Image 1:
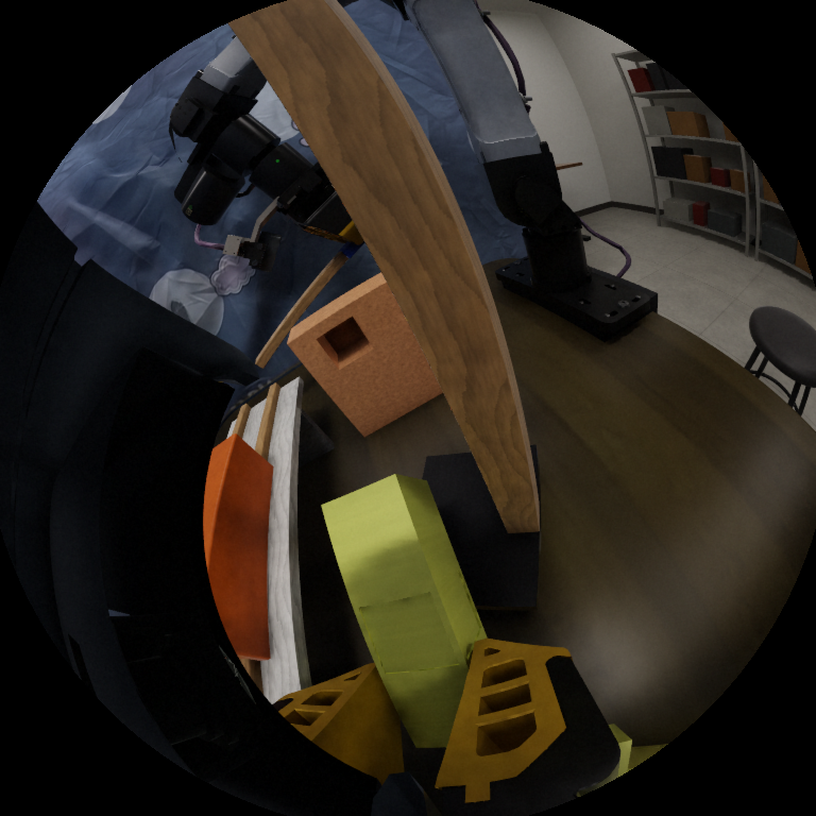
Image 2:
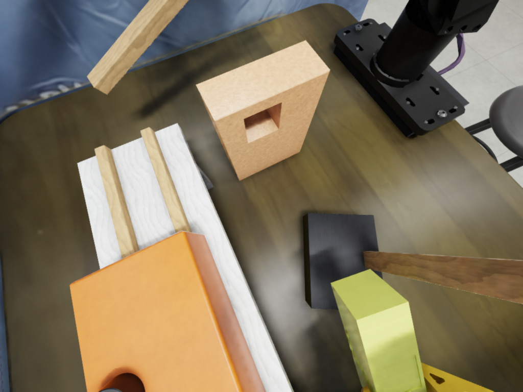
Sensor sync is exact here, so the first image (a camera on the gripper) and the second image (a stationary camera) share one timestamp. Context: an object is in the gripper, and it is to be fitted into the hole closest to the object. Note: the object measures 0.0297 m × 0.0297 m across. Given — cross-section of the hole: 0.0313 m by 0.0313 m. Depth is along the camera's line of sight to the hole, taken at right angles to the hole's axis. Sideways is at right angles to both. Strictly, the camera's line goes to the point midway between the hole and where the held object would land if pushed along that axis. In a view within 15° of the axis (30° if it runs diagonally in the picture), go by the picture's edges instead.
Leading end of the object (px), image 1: [377, 492]
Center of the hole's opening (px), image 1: [345, 343]
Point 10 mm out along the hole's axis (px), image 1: [346, 349]
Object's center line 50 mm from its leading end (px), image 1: [423, 621]
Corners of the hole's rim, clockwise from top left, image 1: [316, 339], [352, 316], [373, 349], [339, 370]
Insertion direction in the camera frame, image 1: [-0.26, -0.57, 0.78]
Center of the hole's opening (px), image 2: [263, 124]
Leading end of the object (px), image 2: [364, 291]
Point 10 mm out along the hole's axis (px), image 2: [269, 134]
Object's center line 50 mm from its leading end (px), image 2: [380, 352]
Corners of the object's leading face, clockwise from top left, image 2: [330, 282], [370, 268], [408, 301], [356, 320]
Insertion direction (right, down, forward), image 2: [-0.45, -0.86, 0.25]
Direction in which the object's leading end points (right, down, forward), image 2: [-0.32, -0.93, -0.18]
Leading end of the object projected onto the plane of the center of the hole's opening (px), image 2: [263, 124]
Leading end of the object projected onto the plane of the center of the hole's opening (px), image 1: [345, 344]

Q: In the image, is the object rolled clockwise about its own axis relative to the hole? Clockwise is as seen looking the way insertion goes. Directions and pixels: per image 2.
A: No

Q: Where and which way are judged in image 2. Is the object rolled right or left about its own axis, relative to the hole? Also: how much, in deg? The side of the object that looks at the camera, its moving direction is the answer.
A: Left, 5 degrees

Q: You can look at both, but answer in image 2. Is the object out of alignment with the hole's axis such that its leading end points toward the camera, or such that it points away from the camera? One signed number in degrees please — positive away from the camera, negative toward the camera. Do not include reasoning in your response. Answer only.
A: -23

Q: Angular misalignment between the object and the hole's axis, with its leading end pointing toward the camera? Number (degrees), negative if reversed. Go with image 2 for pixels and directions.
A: 23

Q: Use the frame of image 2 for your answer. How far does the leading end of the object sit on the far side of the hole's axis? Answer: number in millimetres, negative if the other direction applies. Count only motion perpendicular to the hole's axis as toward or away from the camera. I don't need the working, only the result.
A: 0.2

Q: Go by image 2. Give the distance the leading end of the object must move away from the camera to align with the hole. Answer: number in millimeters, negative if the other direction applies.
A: -0.2

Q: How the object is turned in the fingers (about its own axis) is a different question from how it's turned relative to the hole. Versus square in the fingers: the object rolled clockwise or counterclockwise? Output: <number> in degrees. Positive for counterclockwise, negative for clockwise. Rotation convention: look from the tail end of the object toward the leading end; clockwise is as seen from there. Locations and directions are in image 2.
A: 6

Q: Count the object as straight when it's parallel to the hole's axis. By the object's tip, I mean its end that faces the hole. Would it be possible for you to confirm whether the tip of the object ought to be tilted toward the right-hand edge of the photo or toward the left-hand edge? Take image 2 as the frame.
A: It ought to be tilted toward the left-hand edge.

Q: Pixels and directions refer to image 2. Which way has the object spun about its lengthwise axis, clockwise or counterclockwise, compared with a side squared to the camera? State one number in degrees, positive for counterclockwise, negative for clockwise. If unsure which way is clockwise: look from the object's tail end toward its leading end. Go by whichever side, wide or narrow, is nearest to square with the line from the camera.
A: -25
